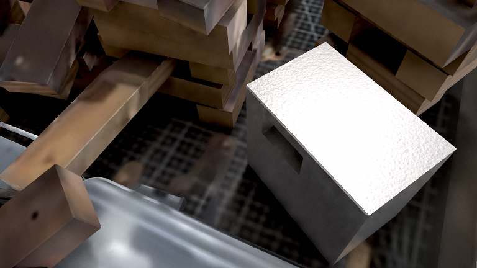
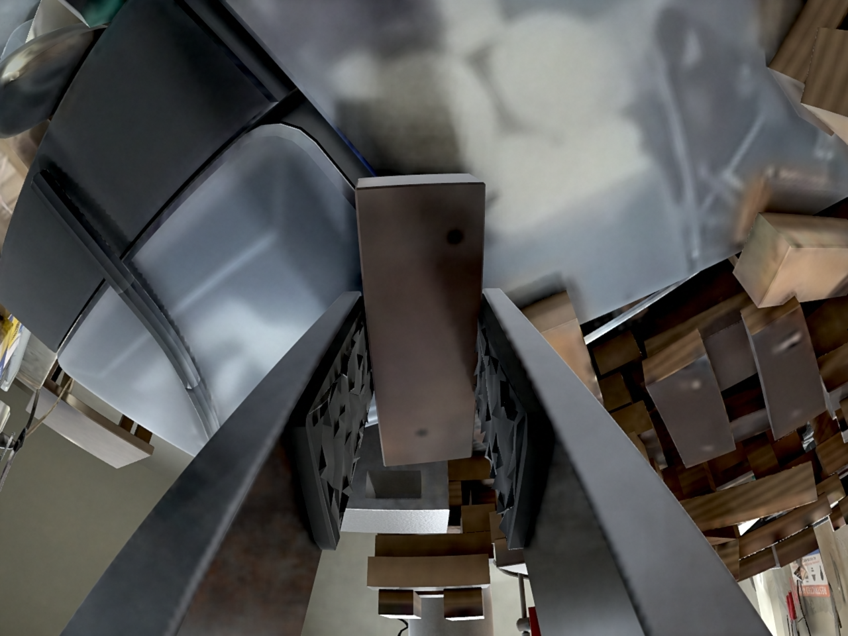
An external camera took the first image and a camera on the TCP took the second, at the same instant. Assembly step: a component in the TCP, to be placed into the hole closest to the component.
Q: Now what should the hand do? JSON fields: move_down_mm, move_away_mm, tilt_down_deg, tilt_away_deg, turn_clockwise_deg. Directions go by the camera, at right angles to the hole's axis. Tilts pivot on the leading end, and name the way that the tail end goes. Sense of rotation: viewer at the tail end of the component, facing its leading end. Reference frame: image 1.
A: {"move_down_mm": 20.2, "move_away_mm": 6.3, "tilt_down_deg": -8, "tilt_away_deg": -15, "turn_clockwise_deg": 7}
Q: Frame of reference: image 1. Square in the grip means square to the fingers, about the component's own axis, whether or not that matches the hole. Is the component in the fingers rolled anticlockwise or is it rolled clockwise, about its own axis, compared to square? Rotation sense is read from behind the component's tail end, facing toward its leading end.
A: anticlockwise
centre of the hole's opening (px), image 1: (281, 144)
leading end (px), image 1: (78, 194)
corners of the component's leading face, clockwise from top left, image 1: (55, 162), (81, 176), (102, 227), (74, 216)
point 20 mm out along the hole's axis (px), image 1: (237, 171)
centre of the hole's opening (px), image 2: (393, 484)
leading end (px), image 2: (425, 446)
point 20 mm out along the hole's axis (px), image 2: (389, 466)
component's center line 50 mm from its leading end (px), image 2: (420, 264)
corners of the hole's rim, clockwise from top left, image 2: (367, 470), (421, 470), (421, 499), (365, 498)
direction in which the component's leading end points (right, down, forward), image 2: [0.02, 0.88, 0.47]
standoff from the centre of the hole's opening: 68.7 mm
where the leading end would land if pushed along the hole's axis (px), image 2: (428, 518)
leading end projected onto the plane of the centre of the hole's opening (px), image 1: (258, 94)
